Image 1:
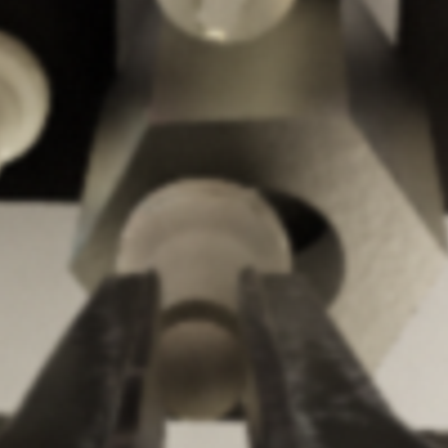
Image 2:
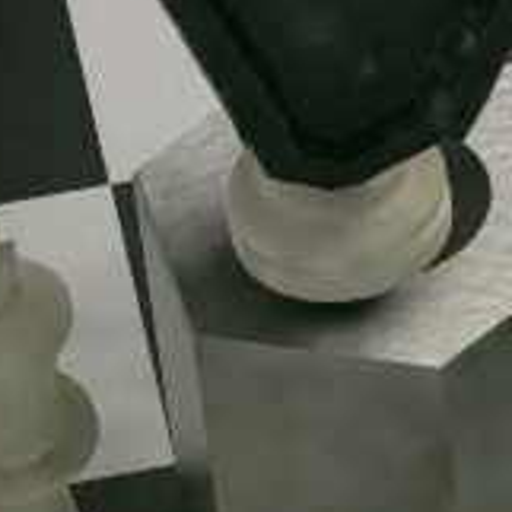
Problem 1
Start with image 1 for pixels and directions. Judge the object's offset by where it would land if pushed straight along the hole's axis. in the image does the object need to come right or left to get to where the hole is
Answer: right

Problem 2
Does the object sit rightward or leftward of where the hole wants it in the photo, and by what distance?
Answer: Leftward, 5.0 mm

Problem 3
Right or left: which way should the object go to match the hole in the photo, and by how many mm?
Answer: Right, 5.0 mm

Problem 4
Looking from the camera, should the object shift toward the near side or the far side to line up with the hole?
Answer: Far side

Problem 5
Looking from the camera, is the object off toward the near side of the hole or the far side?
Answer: Near side

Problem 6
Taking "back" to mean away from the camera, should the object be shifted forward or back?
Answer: back
